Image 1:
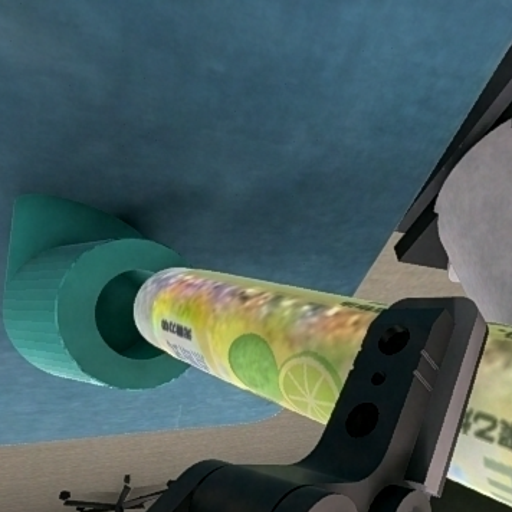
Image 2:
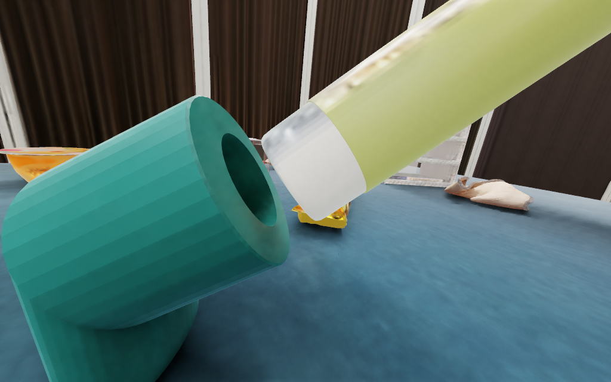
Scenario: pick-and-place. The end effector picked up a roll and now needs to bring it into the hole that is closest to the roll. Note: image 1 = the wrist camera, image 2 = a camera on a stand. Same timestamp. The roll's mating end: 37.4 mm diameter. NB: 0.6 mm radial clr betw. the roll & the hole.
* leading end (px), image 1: (176, 309)
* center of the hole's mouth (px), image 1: (143, 315)
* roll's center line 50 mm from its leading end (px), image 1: (239, 328)
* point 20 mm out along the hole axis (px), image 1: (169, 316)
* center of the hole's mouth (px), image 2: (253, 180)
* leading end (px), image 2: (288, 181)
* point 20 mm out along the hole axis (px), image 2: (300, 159)
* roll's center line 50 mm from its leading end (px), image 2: (407, 100)
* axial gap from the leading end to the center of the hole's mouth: 13.0 mm
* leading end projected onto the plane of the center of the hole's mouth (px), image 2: (256, 195)
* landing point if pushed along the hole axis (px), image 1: (159, 308)
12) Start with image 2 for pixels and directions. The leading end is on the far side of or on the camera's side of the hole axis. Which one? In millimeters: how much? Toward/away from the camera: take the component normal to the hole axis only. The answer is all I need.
camera's side, 5.3 mm
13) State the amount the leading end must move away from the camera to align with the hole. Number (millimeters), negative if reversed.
5.3
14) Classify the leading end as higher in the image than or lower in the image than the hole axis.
lower
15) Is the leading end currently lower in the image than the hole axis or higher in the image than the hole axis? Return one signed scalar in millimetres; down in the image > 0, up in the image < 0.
5.6
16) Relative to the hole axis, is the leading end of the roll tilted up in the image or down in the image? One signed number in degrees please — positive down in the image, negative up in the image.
9.3
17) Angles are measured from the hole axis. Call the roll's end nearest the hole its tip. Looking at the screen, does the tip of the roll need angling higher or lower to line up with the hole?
Higher
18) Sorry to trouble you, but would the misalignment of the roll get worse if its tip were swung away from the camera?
No
